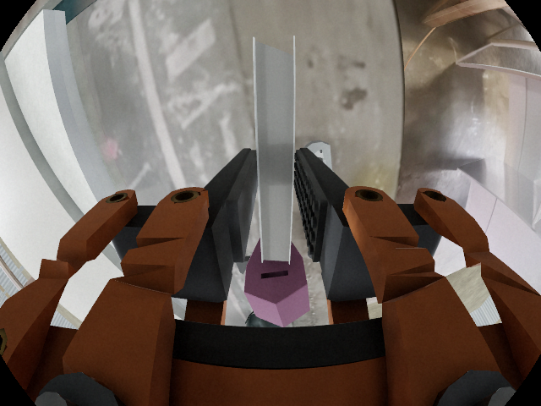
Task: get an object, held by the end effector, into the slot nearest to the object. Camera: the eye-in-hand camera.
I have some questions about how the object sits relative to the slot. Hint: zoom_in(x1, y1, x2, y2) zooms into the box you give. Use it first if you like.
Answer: zoom_in(210, 180, 350, 320)
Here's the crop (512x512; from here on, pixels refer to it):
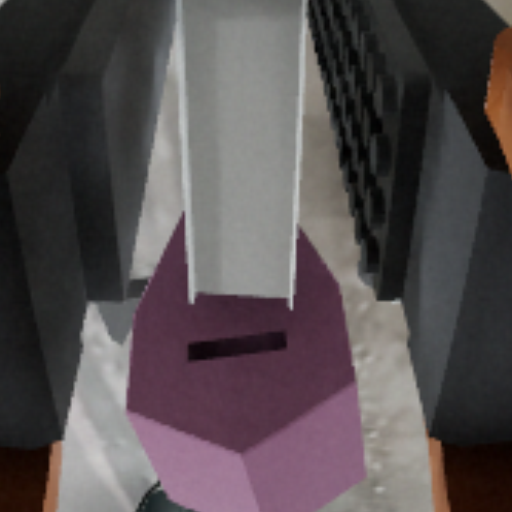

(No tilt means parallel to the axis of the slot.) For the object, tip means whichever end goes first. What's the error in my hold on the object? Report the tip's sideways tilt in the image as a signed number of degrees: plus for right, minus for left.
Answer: -10°

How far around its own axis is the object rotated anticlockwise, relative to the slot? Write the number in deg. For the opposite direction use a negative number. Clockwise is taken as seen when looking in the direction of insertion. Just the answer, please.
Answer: -7

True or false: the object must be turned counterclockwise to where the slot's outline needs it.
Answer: True

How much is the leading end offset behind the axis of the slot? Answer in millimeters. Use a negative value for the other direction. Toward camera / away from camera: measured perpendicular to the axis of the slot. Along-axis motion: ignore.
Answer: -2

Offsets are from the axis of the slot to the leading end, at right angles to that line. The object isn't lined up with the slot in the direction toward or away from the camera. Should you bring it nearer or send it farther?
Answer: Farther

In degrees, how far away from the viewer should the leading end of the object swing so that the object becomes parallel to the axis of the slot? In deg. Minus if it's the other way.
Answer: 1

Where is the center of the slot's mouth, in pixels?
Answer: (236, 346)

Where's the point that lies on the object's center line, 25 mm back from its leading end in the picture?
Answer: (241, 195)

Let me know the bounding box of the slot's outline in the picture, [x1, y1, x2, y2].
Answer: [187, 330, 287, 362]

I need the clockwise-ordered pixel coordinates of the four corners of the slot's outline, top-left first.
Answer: (187, 343), (285, 330), (287, 348), (187, 362)

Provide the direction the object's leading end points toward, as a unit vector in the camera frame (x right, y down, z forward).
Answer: [0.02, 0.87, 0.49]

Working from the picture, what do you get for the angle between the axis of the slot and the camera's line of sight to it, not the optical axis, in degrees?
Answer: 40°

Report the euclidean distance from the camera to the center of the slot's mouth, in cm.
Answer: 16.4 cm

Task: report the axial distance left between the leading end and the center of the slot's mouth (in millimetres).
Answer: 16 mm

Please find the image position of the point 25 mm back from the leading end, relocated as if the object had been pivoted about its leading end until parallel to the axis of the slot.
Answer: (216, 201)

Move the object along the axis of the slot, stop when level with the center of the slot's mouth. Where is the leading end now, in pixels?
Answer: (255, 350)

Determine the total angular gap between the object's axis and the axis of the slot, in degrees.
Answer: 10°
